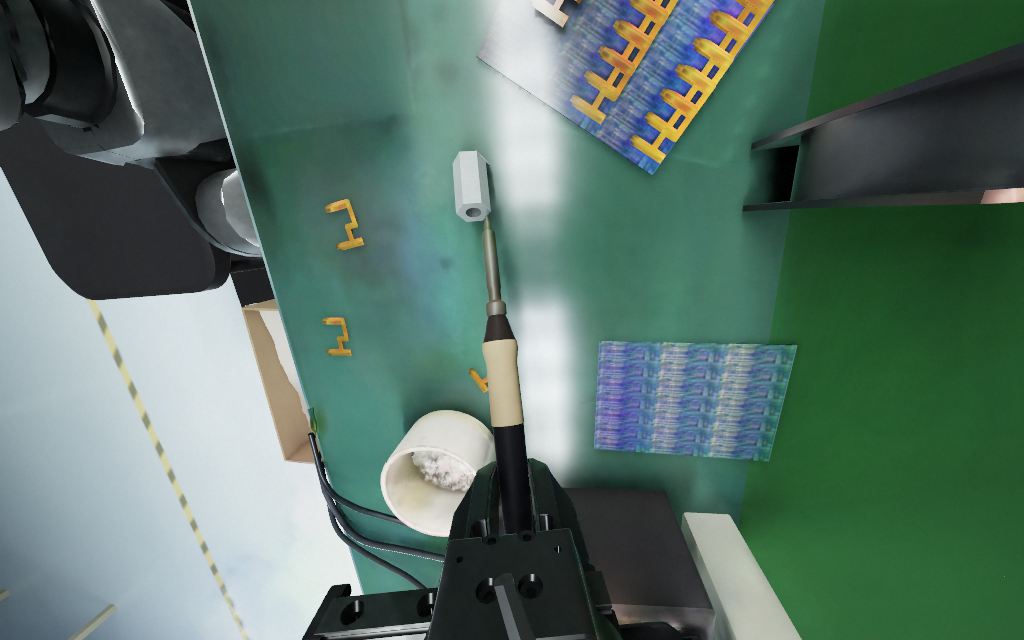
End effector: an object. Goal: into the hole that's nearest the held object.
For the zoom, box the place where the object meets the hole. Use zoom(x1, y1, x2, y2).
zoom(420, 180, 520, 280)
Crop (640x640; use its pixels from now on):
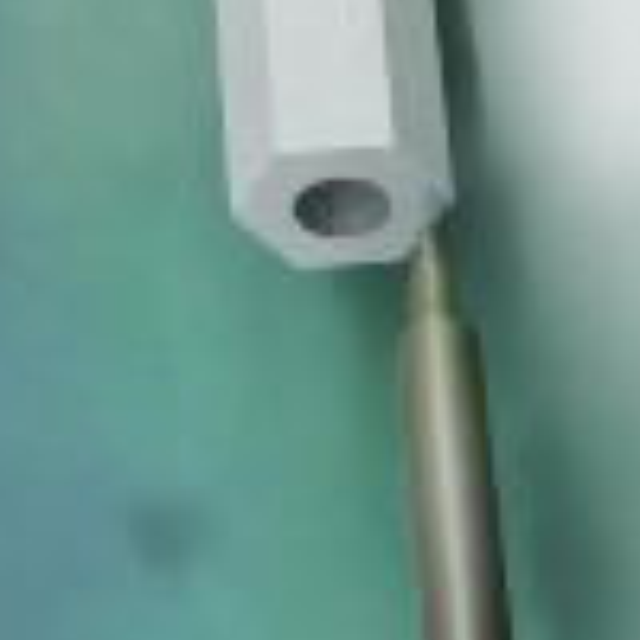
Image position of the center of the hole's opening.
[342, 209]
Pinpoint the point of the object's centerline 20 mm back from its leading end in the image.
[446, 422]
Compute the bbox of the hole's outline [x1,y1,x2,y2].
[292, 178, 392, 238]
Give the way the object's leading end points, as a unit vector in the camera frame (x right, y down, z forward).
[-0.11, -0.98, 0.19]
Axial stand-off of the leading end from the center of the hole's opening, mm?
3 mm
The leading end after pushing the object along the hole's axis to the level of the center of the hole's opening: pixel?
[423, 203]
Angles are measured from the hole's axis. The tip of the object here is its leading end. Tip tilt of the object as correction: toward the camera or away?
As correction, the tip should be tilted 5° away from the camera.
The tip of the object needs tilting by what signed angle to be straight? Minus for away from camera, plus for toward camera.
-5°
